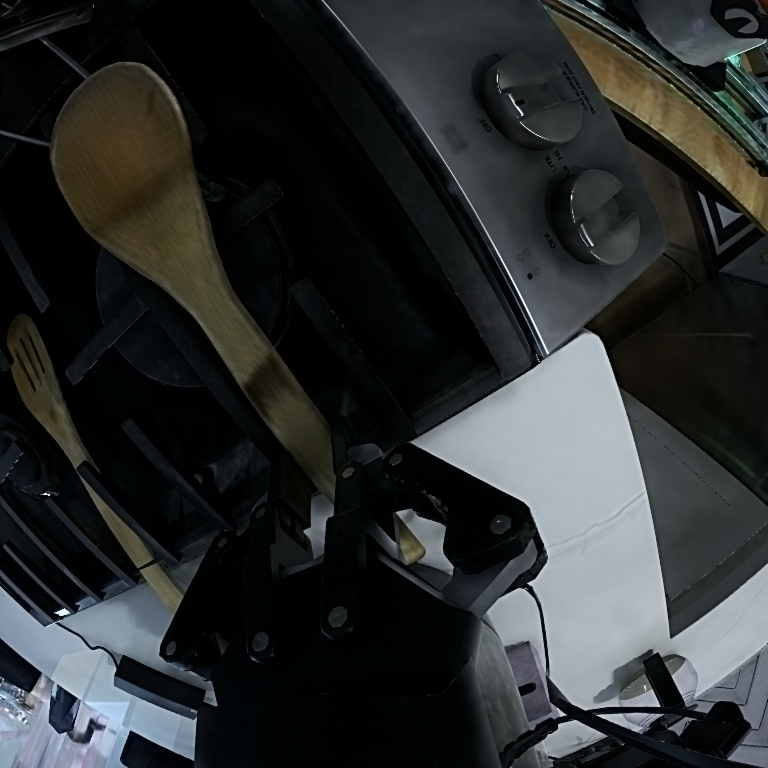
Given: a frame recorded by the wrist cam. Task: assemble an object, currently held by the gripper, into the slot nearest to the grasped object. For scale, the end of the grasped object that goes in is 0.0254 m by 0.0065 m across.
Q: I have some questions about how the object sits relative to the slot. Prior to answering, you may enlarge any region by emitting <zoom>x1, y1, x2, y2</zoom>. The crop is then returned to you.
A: <zoom>370, 520, 600, 750</zoom>
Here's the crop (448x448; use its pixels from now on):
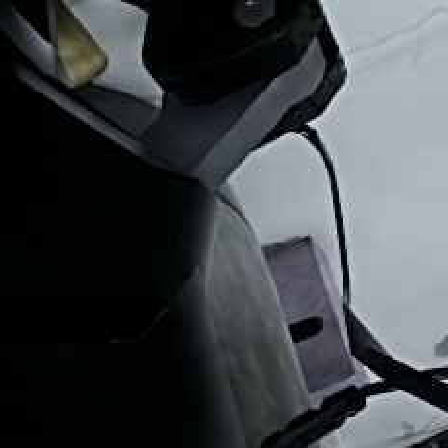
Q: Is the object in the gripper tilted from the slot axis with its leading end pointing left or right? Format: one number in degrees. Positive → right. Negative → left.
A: -4
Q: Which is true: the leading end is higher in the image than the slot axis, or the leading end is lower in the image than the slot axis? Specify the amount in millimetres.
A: Higher, 22.4 mm
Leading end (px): [74, 78]
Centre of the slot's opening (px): [291, 334]
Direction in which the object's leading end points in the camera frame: [0.47, 0.78, 0.42]
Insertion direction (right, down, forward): [0.53, 0.78, 0.33]
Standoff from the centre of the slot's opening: 210.3 mm
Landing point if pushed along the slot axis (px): [287, 294]
